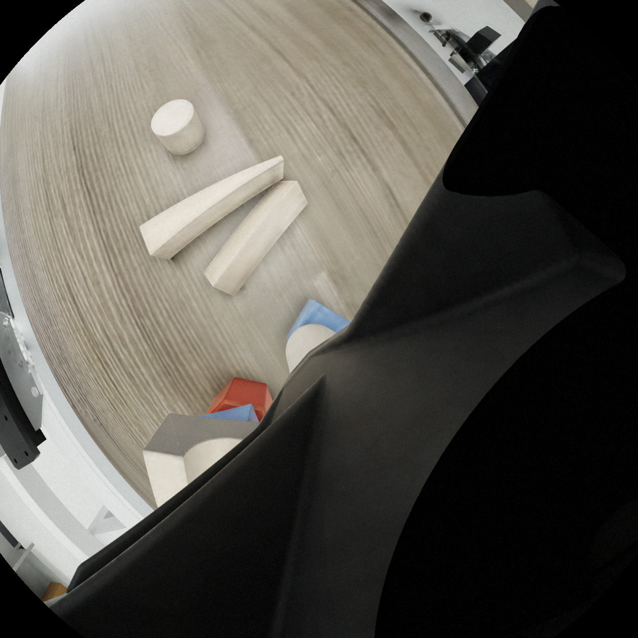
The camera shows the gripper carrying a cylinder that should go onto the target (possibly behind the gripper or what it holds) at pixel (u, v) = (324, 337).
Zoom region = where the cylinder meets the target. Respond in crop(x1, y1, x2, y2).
crop(200, 250, 380, 430)
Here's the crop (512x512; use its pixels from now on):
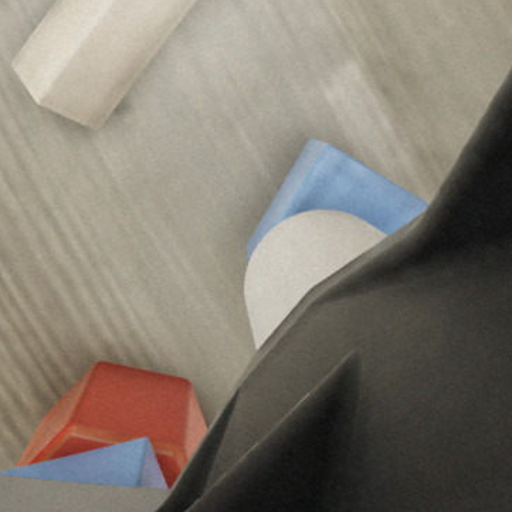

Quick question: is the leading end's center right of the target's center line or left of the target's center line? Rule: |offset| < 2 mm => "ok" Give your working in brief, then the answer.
Leading end at [322, 287], target at [354, 248]
Gap along the axis ≈ 2.1 mm
Pushed straight on, it lands at [321, 284]
Its miss has a component of 33.2 px left
Scale that way ≈ 5.27 px/mm
Offset = 33.2 / 5.27 = 6.3 mm
Final answer: Left

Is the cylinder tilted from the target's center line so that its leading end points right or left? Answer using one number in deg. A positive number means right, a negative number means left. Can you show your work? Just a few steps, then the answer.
Leading end at [322, 287]
10 mm back along its center line: [331, 299]
If it were straight, that would be at [329, 300]
The difference has a component of 1.5 px right
At about 5.73 px/mm, that's 1.5 / 5.73 = 0.3 mm
Its back end leans asin(0.3 / 10) = 2° that way, so its leading end points left
Final answer: -2

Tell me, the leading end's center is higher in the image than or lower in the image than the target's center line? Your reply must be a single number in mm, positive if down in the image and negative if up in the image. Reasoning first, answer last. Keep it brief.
Leading end at [322, 287], target at [354, 248]
Gap along the axis ≈ 2.1 mm
Pushed straight on, it lands at [321, 284]
Its miss has a component of 35.3 px down in the image
Scale that way ≈ 5.2 px/mm
Offset = 35.3 / 5.2 = 6.8 mm
Final answer: 6.8

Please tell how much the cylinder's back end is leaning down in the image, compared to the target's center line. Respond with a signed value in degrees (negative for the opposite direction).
-1
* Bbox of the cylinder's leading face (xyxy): [244, 209, 398, 361]
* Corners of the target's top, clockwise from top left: [327, 142], [457, 221], [379, 348], [247, 275]
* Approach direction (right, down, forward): [-0.15, -0.12, 0.98]
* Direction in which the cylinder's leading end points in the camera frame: [-0.17, -0.10, 0.98]
